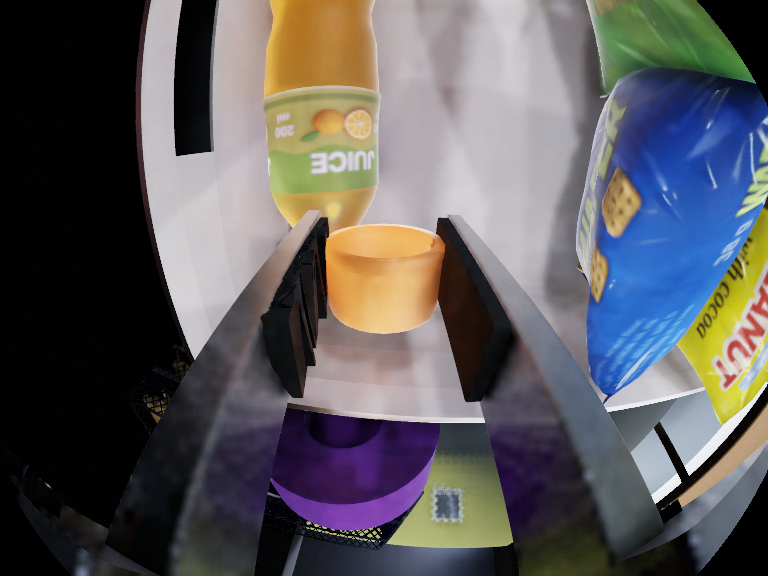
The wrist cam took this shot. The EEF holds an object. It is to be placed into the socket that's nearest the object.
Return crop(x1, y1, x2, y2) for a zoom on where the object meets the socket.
crop(160, 190, 520, 550)
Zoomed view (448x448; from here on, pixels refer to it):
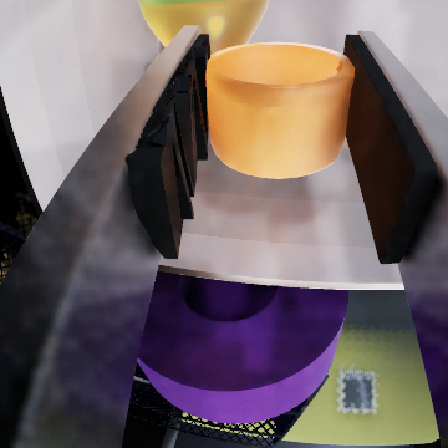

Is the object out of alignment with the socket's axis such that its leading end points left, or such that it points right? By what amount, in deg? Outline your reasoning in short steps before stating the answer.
Leading end at (277, 142)
10 mm back along its center line: (278, 102)
If it were straight, that would be at (278, 101)
The difference has a component of 0.0 px right
At about 4.66 px/mm, that's 0.0 / 4.66 = 0.0 mm
Its tail end leans asin(0.0 / 10) = 0° that way
Answer: 0 degrees

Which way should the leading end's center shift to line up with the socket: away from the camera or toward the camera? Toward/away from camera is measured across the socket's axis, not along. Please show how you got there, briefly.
Leading end at (277, 142), socket at (228, 280)
Gap along the axis ≈ 54.0 mm
Pushed straight in, it lands at (276, 290)
Its miss has a component of 12.4 px toward the camera
Scale that way ≈ 2.4 px/mm
Offset = 12.4 / 2.4 = 5.2 mm
Answer: away

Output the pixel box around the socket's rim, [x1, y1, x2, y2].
[179, 246, 277, 321]

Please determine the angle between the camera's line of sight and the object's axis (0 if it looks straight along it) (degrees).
60

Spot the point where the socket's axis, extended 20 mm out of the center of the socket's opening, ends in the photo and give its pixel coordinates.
(222, 238)

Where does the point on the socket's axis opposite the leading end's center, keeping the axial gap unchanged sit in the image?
(211, 134)
